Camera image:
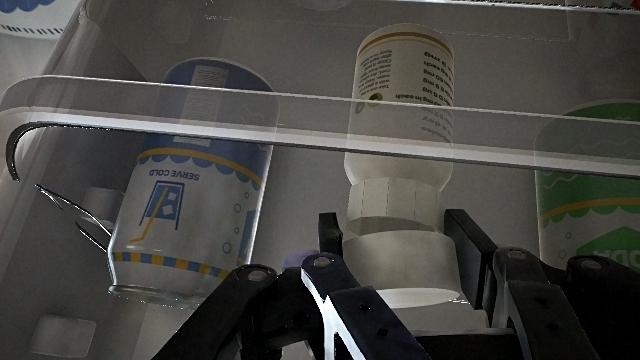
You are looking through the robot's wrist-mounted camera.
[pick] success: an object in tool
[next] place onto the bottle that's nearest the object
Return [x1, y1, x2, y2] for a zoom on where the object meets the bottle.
[290, 150, 500, 360]
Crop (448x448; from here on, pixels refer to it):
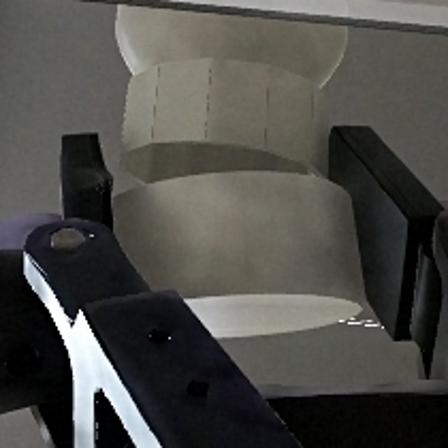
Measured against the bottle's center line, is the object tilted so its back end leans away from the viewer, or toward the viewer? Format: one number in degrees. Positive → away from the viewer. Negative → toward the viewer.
-1.7
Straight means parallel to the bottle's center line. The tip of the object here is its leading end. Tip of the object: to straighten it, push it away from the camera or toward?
Toward
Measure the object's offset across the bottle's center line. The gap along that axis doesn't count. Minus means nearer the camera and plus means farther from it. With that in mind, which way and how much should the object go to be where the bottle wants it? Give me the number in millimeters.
+5.4 mm
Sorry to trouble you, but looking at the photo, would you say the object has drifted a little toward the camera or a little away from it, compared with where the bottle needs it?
toward
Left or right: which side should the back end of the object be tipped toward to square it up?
Left
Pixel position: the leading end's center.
(220, 210)
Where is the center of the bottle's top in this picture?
(219, 175)
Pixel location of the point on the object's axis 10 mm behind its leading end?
(226, 267)
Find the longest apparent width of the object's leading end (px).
256 px
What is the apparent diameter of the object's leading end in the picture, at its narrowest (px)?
69 px
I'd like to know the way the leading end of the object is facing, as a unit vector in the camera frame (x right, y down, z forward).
[-0.03, -0.90, 0.43]
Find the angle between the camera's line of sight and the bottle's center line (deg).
73.9°
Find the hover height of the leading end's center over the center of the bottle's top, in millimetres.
7.9 mm
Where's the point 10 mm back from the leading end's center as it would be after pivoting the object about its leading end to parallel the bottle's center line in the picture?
(216, 267)
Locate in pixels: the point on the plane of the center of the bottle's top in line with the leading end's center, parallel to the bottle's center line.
(223, 167)
